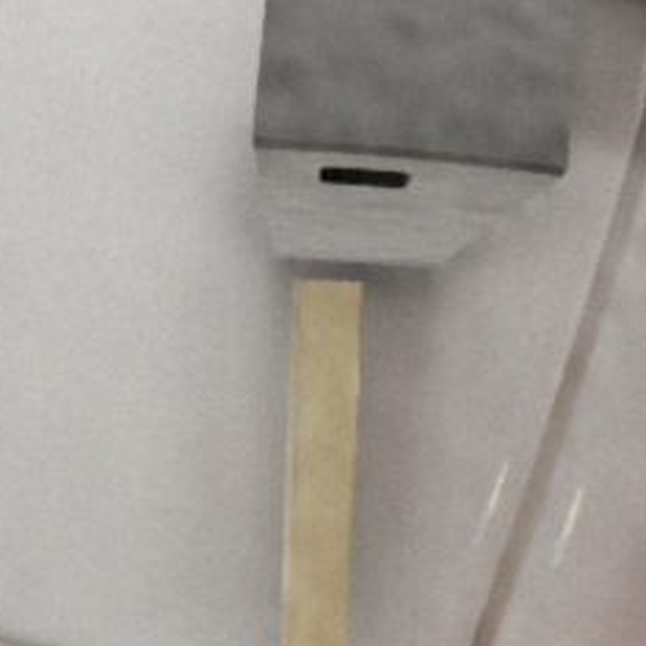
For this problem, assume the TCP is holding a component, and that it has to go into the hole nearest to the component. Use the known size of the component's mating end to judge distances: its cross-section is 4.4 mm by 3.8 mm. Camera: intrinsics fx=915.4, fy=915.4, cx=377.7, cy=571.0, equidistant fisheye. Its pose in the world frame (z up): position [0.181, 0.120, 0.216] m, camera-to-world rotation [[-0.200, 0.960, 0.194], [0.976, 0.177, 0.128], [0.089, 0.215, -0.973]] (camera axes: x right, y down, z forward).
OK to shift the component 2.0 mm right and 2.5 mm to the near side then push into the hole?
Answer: No. Swing the component's rear end 7 deg to the near side, pivoting on its leading end. Twist it 10 deg counterclockwise, as seen from its rear end. Then make that move, and push it straight in.
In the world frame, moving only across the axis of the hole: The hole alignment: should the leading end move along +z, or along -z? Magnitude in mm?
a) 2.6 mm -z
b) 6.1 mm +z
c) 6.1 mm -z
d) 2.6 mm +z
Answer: d
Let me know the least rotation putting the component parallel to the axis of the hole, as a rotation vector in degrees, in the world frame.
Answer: [1, -7, -1]
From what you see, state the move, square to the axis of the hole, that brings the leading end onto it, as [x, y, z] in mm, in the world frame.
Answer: [-0.3, 1.9, 2.6]
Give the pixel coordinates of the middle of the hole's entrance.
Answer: (364, 177)
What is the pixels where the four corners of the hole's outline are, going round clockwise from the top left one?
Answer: (320, 165), (414, 173), (404, 189), (318, 182)
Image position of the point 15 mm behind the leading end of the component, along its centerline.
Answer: (318, 491)
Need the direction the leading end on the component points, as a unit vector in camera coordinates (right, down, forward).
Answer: [0.06, -0.94, -0.33]
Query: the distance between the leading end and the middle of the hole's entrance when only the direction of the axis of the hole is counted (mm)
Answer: 6.9
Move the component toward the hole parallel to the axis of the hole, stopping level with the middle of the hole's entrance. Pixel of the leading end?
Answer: (334, 183)
